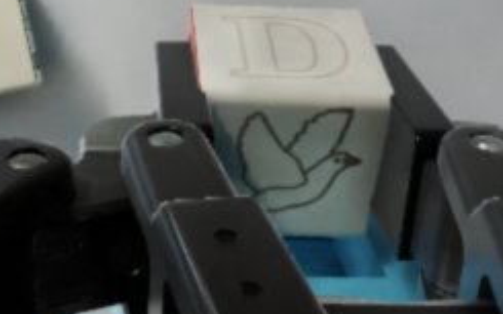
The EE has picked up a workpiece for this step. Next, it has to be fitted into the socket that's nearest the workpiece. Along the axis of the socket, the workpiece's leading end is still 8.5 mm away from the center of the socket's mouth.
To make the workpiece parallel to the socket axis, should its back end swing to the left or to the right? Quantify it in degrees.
1.1 degrees left
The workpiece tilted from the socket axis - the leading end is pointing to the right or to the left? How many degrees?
1.1 degrees left
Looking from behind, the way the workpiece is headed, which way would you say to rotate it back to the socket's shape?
Counterclockwise.
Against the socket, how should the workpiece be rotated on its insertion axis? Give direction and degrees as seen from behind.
Anticlockwise 2.9°
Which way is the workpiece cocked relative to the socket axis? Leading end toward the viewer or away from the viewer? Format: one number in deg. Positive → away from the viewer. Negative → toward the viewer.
8.4
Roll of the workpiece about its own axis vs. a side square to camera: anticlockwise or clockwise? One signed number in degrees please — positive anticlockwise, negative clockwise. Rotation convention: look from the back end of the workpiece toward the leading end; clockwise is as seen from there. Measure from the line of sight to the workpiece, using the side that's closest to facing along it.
11.9
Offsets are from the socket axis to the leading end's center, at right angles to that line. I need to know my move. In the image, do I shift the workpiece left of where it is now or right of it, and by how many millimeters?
Right of it, 3.2 mm
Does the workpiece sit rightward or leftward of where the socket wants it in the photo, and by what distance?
Leftward, 3.2 mm
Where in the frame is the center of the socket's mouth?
(277, 225)
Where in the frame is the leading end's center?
(265, 183)
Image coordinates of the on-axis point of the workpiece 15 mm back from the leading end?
(275, 117)
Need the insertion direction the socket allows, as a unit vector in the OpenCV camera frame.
[-0.03, 0.91, 0.41]
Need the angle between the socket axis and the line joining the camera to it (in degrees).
57.2
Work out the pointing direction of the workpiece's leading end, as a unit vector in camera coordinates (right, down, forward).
[-0.02, 0.84, 0.54]
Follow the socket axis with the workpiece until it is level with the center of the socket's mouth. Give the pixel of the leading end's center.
(260, 222)
